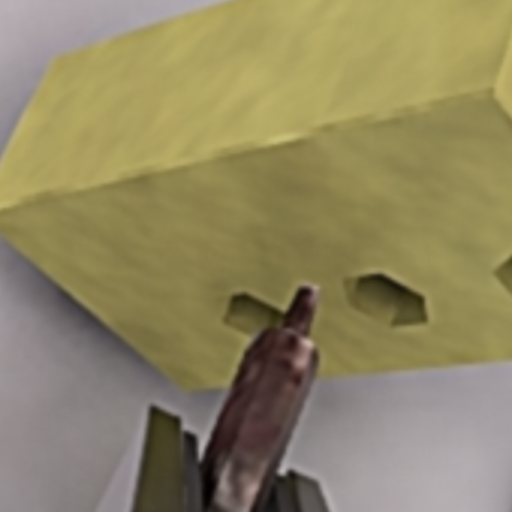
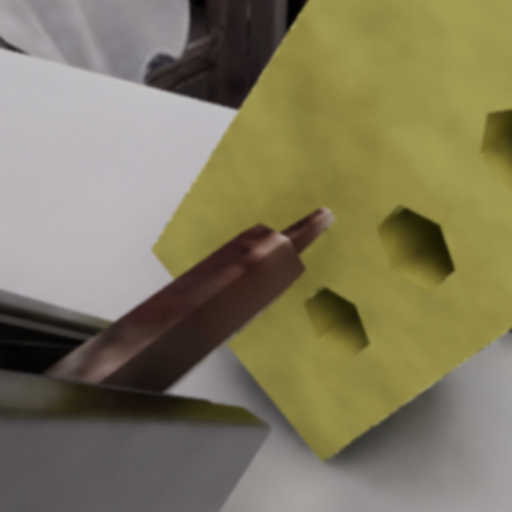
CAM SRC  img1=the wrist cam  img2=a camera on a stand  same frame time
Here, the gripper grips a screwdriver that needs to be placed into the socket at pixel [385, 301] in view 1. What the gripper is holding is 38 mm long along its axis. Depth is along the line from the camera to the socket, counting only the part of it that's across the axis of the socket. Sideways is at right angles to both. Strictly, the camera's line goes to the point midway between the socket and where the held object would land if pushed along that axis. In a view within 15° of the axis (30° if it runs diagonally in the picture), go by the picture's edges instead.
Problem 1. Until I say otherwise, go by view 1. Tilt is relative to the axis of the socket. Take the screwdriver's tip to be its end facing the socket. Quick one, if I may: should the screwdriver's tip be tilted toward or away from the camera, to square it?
Away
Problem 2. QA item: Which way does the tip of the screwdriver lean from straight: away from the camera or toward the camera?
The tip leans 9° toward the camera.
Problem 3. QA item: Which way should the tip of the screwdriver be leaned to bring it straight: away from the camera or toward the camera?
The tip should be leaned 9° away from the camera.
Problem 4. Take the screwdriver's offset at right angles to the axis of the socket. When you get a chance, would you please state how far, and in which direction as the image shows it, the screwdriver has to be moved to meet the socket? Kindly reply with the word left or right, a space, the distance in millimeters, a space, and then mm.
right 8.5 mm
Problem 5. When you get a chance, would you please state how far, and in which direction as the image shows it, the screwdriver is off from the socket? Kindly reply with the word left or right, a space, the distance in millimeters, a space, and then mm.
left 8.5 mm
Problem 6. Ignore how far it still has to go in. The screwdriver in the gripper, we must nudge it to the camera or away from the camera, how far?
Away from the camera, 4.6 mm.
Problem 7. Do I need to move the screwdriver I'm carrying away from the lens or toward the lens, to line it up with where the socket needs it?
I need to move it away from the lens.
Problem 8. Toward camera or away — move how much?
4.6 mm away from the camera.
